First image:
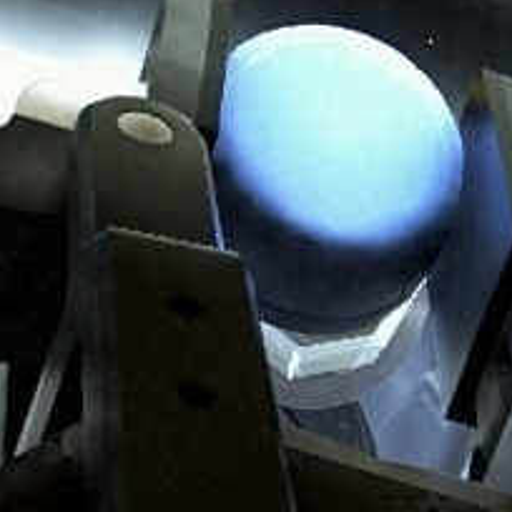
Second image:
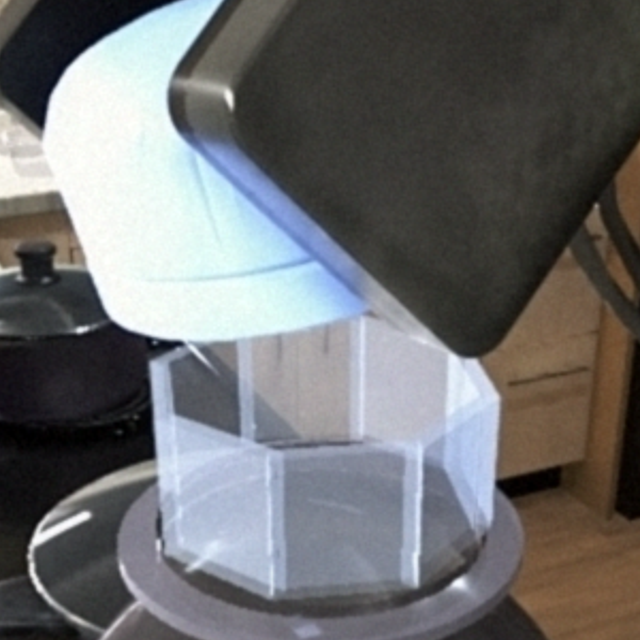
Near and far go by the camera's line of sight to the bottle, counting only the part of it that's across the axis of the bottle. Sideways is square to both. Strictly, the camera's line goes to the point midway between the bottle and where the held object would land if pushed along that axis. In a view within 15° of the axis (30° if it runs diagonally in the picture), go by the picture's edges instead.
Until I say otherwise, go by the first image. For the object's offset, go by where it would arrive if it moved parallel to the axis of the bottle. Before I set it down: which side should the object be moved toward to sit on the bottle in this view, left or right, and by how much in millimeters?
Right, 4 millimeters
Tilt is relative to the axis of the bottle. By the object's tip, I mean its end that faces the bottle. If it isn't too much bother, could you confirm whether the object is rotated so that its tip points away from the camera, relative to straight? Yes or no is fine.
No
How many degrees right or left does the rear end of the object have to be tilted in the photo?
2° left.
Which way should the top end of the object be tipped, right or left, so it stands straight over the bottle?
It should be tipped left.
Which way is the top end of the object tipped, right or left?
It's tipped right.
